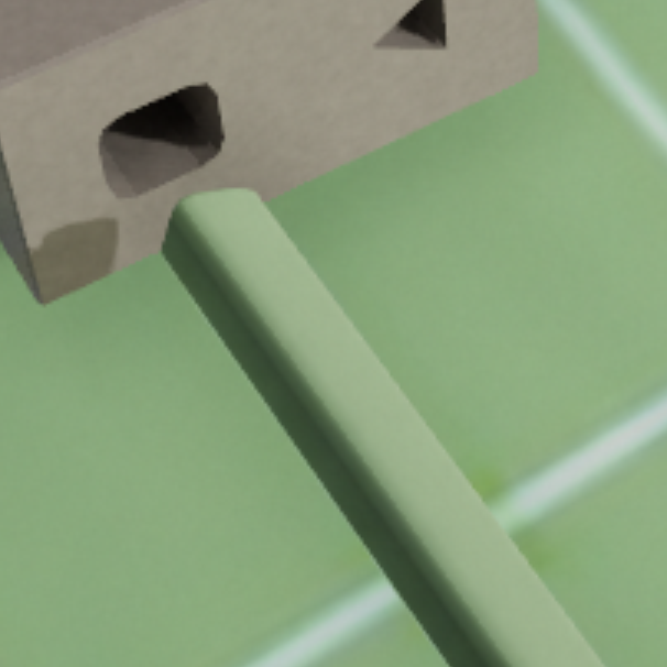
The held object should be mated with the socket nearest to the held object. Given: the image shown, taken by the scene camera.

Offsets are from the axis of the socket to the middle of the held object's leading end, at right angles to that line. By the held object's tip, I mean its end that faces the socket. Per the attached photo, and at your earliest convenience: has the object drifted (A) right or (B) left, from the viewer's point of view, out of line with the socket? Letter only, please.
B
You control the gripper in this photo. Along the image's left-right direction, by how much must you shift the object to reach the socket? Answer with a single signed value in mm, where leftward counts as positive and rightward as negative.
-1 mm
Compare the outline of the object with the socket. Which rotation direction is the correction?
Counterclockwise
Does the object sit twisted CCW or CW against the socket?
It sits twisted 23° CW.
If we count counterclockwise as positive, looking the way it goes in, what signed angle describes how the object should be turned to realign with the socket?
23°
